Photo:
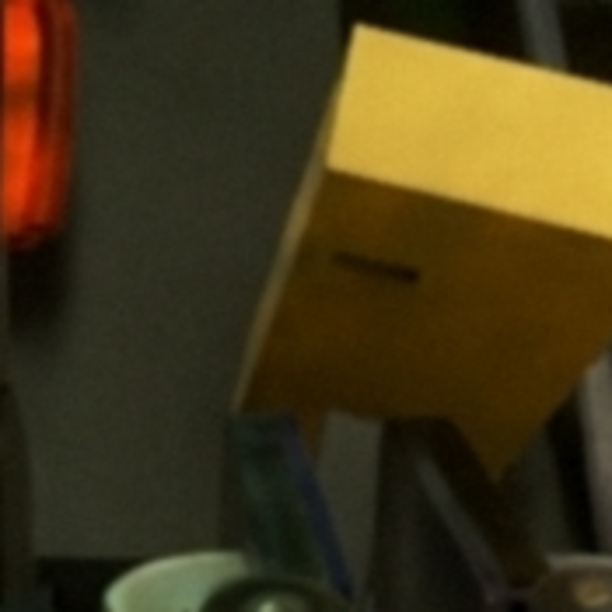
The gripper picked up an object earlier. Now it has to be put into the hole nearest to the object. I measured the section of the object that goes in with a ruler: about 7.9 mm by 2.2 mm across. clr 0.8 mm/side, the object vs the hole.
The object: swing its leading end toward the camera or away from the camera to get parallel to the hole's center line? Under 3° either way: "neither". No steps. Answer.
away
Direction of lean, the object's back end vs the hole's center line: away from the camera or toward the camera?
away
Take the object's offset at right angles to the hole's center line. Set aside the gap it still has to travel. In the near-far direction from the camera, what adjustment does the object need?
Move it nearer the camera.
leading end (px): (362, 417)
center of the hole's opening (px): (375, 267)
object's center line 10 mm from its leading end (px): (343, 514)
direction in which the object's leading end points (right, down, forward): [0.22, -0.95, 0.21]
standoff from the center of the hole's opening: 16 mm
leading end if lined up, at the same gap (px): (349, 401)
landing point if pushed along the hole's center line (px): (386, 285)
